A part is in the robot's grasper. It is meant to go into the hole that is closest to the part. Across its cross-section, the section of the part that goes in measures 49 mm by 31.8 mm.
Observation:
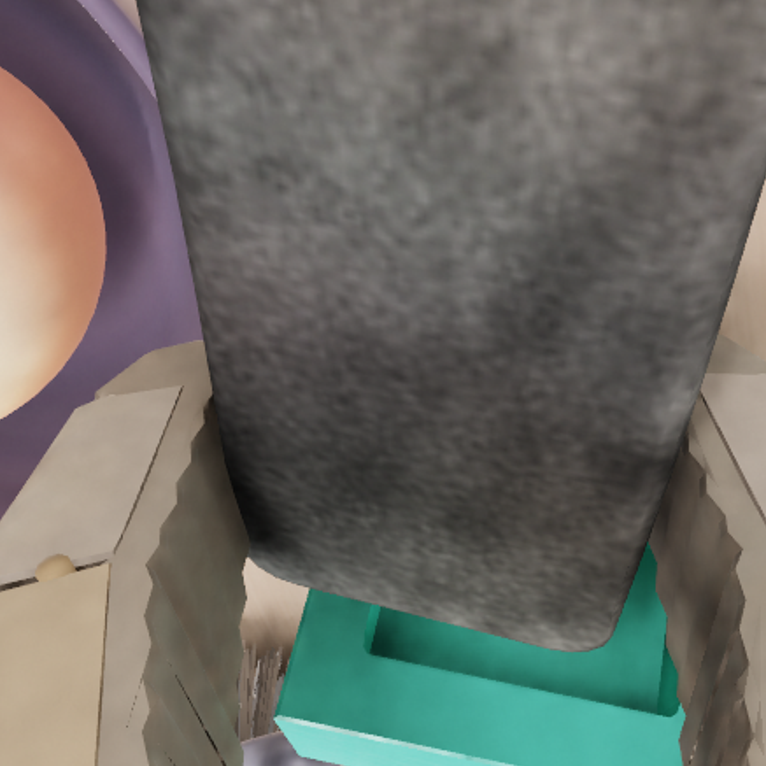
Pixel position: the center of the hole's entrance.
(536, 583)

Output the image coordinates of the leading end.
(450, 526)

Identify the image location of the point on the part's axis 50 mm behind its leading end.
(469, 248)

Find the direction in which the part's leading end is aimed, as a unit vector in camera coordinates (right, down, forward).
[-0.05, 0.65, 0.76]

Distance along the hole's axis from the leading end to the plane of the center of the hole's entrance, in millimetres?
24.7 mm

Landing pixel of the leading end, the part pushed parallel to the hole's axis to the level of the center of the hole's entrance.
(444, 578)

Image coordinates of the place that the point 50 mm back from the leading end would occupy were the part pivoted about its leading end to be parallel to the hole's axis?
(471, 347)

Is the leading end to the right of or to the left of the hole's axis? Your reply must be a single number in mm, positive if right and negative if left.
-14.6

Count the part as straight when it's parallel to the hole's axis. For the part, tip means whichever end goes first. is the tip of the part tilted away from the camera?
no

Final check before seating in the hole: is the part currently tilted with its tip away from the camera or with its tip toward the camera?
It is tilted with its tip 14.1° toward the camera.

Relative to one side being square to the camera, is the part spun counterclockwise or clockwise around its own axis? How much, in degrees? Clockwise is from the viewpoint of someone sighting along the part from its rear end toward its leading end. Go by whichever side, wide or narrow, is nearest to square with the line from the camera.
clockwise, 11.6°

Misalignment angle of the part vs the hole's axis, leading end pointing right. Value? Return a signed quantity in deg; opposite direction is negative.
3.6

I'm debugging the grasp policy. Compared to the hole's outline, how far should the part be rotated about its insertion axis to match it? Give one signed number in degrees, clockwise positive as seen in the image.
-4.0°

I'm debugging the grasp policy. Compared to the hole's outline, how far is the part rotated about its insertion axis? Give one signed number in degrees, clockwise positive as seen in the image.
4.0°

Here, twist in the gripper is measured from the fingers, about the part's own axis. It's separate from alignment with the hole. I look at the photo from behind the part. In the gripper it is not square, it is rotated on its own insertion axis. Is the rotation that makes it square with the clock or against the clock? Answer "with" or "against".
against

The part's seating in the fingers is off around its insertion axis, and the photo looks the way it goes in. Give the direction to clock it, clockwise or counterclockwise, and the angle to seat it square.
counterclockwise, 16.2°
